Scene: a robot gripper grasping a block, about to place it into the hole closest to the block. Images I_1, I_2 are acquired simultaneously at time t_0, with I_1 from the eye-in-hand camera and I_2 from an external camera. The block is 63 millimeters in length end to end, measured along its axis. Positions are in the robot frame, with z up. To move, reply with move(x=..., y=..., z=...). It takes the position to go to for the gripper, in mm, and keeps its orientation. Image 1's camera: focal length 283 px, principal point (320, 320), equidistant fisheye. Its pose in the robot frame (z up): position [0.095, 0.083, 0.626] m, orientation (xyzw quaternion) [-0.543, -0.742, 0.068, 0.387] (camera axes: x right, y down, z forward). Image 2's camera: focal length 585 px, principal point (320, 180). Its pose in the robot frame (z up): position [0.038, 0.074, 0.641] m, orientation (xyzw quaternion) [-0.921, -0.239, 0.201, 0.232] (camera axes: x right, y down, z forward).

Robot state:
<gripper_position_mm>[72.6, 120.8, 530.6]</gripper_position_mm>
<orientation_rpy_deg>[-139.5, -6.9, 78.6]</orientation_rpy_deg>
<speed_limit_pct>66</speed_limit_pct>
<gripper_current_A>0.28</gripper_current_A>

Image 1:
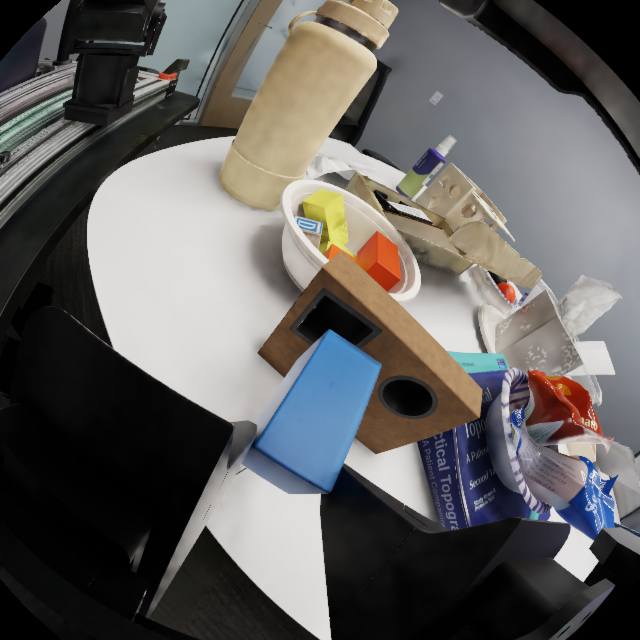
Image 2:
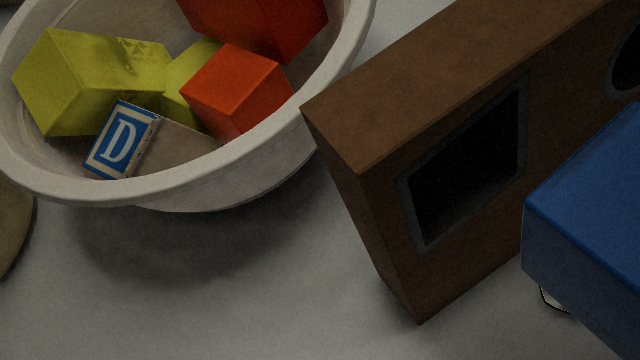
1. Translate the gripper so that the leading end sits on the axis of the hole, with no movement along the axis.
move(x=68.0, y=110.9, z=524.3)
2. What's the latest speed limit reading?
66%
